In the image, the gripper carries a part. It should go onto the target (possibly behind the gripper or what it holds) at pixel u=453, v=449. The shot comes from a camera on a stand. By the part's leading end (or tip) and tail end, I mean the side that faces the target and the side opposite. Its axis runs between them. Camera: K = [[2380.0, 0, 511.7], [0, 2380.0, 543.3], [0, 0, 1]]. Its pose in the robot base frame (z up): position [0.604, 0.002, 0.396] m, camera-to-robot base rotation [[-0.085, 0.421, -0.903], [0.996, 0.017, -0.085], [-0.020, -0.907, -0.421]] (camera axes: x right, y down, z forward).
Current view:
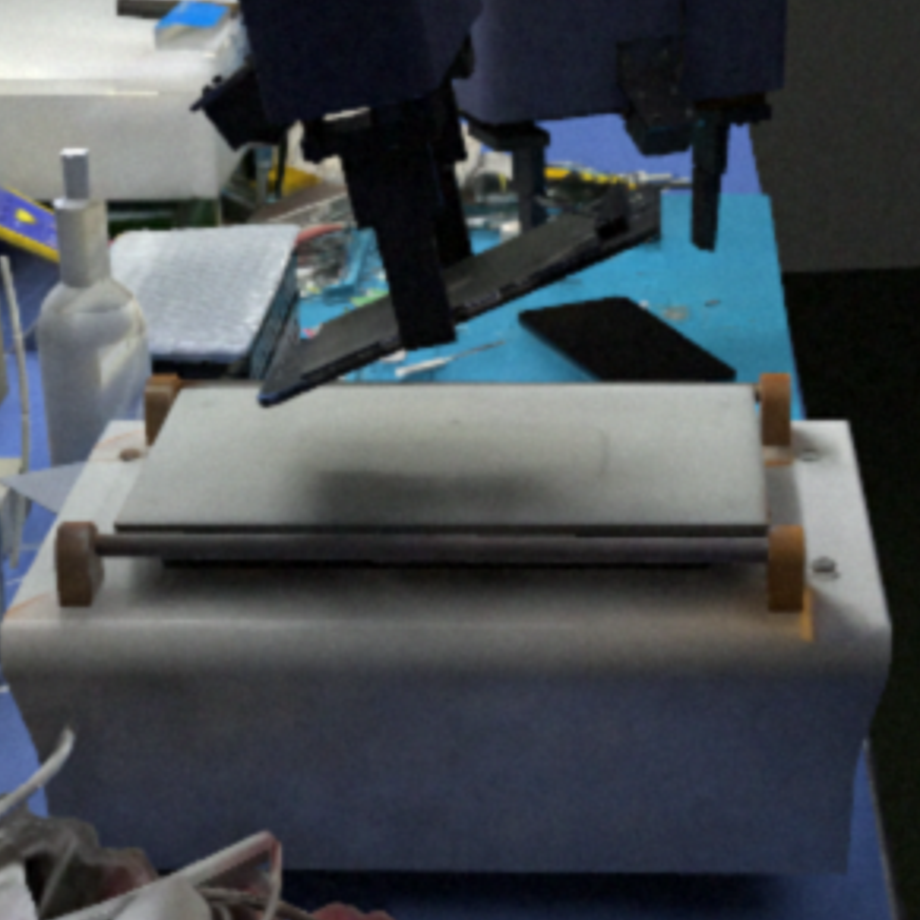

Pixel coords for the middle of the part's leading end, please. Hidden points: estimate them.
(463, 301)
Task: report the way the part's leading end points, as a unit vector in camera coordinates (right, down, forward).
[0.43, 0.85, 0.30]
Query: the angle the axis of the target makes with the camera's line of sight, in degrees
67.4
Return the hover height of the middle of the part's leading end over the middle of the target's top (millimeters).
52.8
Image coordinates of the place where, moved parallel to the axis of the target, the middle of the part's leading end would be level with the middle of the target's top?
(468, 462)
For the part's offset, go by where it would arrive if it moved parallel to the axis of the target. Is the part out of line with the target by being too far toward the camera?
Yes
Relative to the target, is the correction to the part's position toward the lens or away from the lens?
Away from the lens
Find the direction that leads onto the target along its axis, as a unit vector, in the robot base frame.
[0.00, 0.00, -1.00]
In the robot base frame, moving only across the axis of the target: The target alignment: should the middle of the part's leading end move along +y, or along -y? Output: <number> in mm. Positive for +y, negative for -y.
-5.8
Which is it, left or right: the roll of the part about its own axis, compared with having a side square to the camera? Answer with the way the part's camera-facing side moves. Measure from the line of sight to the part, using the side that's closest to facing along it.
left
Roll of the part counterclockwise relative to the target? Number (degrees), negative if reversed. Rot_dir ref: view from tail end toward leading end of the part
0.1
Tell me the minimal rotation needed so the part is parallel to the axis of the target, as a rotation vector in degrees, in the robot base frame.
[-25, 3, 0]
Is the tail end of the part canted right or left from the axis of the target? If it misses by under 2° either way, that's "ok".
left
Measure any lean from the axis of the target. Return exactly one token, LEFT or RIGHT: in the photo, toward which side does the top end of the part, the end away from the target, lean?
LEFT
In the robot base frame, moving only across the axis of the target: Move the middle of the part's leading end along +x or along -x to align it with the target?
-x
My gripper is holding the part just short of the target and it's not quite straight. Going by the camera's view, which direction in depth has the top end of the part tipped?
Away from the camera
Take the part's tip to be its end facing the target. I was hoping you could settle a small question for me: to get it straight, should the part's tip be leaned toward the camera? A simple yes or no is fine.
No
